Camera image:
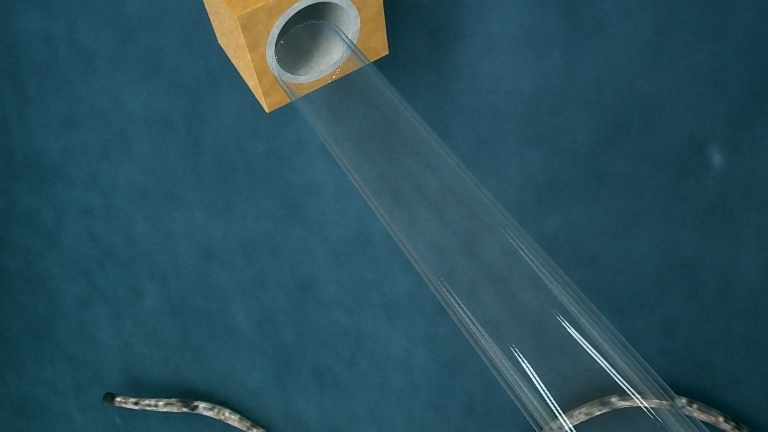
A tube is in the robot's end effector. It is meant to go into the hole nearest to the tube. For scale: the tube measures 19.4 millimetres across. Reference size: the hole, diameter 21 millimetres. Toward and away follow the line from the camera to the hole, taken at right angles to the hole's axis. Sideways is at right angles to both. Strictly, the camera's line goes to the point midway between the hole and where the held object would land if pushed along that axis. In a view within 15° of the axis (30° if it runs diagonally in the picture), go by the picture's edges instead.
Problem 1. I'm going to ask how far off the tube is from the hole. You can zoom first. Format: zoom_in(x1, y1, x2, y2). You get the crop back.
zoom_in(160, 0, 480, 320)
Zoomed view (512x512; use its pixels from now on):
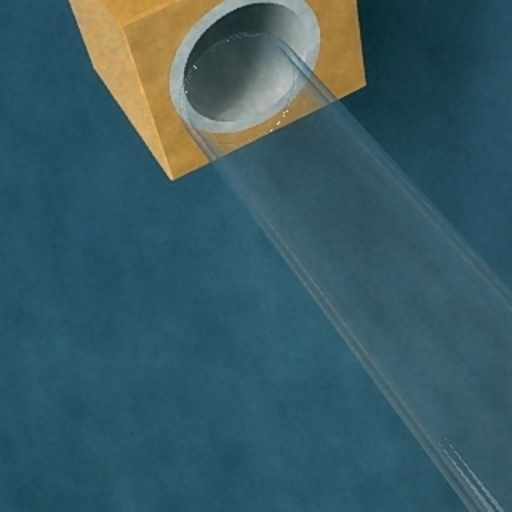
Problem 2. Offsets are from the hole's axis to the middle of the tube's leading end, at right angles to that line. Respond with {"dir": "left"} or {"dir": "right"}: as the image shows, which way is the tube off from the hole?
{"dir": "left"}
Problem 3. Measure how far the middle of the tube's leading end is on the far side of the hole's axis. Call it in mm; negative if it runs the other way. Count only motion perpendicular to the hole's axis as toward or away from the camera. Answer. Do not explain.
-2.3
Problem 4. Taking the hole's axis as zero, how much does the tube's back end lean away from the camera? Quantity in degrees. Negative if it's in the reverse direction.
-6
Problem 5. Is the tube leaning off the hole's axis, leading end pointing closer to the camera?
No
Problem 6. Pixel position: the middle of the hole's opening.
[246, 64]
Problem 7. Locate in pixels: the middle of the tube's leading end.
[239, 90]
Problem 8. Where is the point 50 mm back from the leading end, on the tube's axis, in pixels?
[413, 301]
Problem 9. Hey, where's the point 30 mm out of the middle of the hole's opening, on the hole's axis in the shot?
[347, 189]
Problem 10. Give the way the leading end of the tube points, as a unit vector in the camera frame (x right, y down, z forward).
[-0.48, -0.64, 0.60]
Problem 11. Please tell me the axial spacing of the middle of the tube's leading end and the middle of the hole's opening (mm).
5.5 mm
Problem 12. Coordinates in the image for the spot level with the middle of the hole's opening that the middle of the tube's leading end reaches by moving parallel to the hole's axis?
[222, 69]
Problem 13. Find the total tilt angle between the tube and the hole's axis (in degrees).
6 deg
